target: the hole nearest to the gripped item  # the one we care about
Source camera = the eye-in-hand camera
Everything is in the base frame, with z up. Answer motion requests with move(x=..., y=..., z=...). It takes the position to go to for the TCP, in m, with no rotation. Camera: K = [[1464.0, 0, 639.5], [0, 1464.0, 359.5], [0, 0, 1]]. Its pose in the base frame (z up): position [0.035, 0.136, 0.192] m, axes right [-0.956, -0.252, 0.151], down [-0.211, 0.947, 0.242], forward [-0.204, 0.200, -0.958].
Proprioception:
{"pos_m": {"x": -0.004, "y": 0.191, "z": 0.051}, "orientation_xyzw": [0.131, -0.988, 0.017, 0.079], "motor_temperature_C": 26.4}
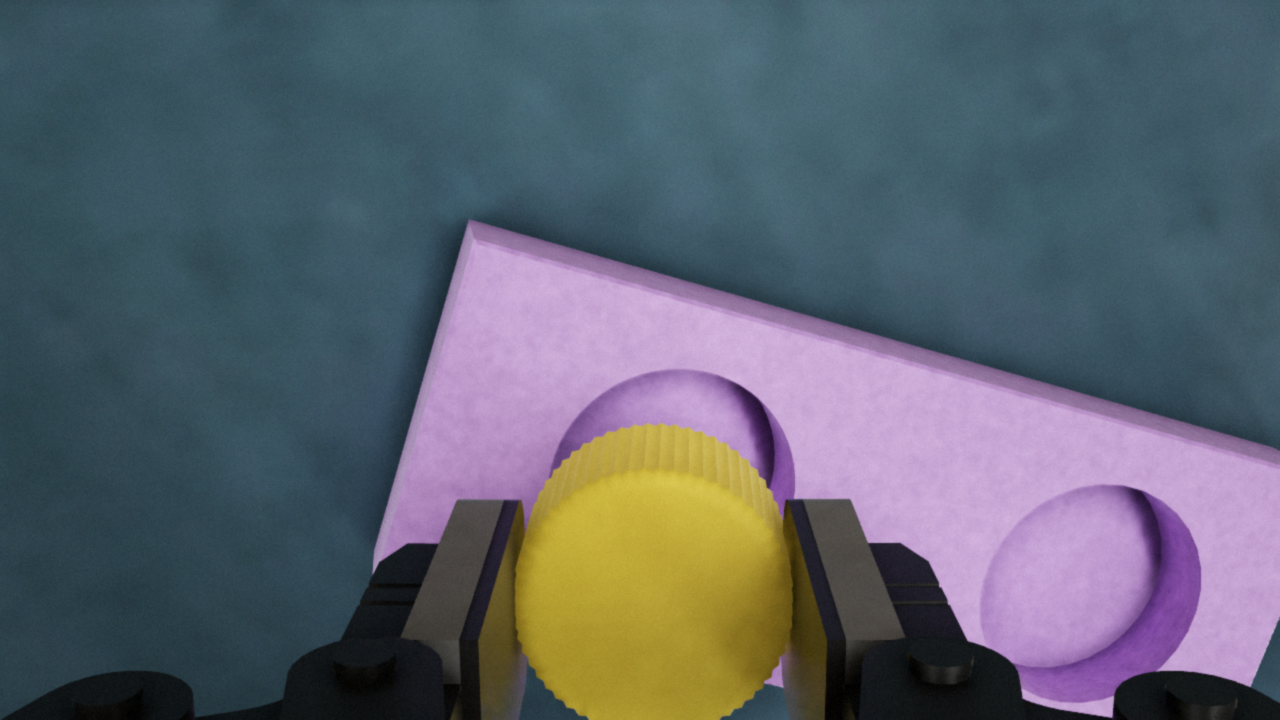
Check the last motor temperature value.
26.4 C
